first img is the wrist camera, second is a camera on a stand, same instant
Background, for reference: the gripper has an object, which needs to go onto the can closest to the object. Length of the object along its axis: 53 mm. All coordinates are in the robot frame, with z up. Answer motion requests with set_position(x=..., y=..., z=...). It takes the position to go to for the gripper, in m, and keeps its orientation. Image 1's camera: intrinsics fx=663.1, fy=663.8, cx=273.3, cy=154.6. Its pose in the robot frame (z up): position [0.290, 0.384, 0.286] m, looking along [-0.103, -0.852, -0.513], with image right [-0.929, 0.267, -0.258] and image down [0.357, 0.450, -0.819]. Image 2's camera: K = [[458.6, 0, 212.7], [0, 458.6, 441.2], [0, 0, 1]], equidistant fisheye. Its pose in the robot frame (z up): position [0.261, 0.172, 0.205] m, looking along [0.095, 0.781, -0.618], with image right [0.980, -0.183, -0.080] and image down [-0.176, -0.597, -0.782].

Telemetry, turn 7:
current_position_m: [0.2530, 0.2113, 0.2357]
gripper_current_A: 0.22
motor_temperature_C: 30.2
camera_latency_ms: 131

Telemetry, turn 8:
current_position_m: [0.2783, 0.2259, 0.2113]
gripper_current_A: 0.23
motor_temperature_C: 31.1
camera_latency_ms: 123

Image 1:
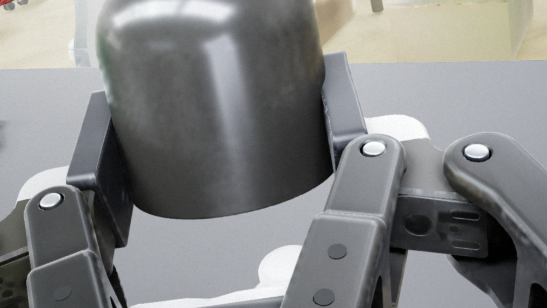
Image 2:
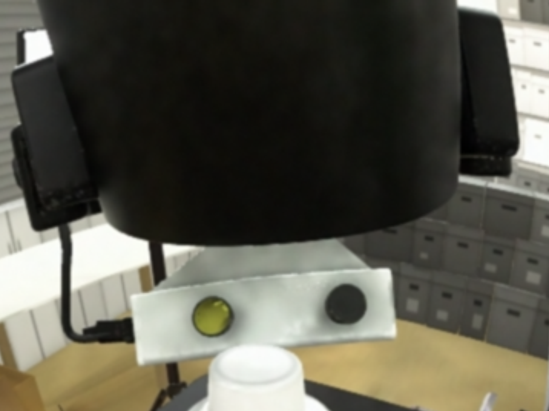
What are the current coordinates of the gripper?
[0.2783, 0.2259, 0.2113]
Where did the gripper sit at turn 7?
[0.2530, 0.2113, 0.2357]
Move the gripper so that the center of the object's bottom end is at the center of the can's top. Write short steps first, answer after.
Now at [0.2783, 0.2259, 0.2113]
Move by [-0.0047, 0.0003, -0.0331]
x: 0.2783 - 0.0047 = 0.2736
y: 0.2259 + 0.0003 = 0.2262
z: 0.2113 - 0.0331 = 0.1782
Final answer: set_position(x=0.2736, y=0.2262, z=0.1782)
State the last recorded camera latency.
123 ms
